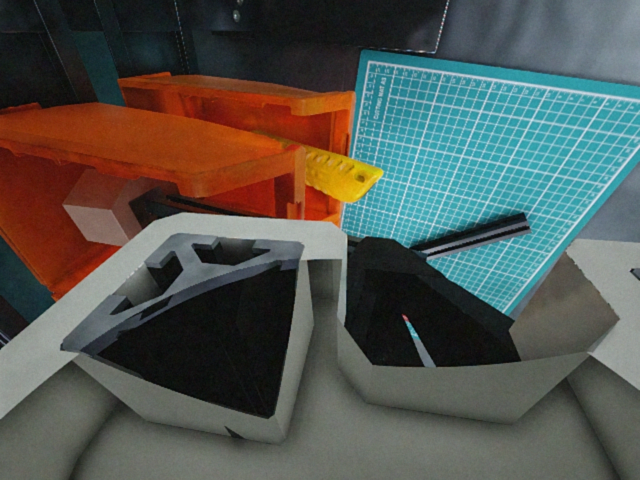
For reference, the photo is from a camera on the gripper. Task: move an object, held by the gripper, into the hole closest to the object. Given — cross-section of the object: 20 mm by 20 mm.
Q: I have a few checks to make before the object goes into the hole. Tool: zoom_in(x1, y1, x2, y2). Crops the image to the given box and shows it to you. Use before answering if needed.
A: zoom_in(100, 170, 210, 280)
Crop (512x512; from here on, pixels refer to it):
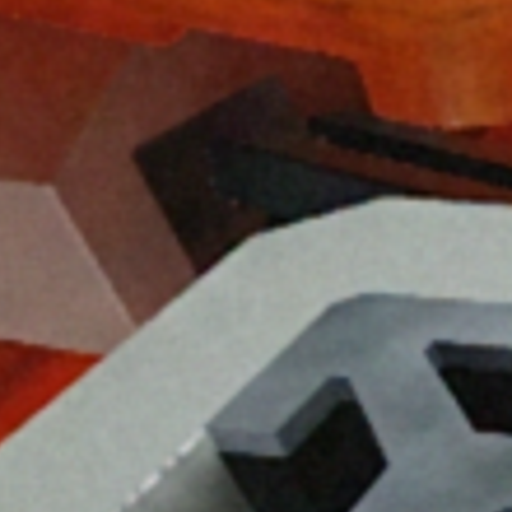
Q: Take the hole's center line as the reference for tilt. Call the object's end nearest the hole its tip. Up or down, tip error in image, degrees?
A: Up 7.0°
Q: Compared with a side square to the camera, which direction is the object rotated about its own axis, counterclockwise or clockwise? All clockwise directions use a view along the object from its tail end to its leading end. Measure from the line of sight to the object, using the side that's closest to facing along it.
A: Counterclockwise
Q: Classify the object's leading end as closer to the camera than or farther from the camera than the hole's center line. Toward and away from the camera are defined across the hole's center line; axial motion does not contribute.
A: Farther
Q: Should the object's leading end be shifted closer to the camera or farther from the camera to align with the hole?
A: Closer
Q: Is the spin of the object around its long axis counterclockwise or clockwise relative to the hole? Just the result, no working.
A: Clockwise
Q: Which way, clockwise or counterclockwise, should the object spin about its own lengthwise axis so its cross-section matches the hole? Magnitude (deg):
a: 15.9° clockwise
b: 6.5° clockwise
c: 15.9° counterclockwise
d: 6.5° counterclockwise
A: c
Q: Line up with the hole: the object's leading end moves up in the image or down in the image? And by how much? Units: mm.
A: Up, 1.0 mm
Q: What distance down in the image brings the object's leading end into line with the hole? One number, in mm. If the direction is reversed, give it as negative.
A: -1.0
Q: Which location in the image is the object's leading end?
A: (295,202)
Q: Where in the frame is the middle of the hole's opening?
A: (247,189)
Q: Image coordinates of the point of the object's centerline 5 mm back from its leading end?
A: (326,211)
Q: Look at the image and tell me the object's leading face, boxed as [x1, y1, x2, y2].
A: [206, 107, 371, 303]
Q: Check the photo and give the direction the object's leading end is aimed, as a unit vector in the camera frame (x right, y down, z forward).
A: [-0.92, -0.23, 0.33]
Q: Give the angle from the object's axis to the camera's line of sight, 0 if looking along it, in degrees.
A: 41.2°
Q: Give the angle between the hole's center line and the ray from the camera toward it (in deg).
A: 39.8°
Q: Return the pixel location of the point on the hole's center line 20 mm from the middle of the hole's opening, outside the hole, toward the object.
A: (377,202)
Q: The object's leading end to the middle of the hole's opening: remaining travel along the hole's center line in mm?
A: 3.4 mm
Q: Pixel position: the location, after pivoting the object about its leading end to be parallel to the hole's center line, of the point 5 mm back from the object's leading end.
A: (327,206)
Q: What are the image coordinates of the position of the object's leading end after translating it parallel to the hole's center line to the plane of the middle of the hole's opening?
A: (274,200)
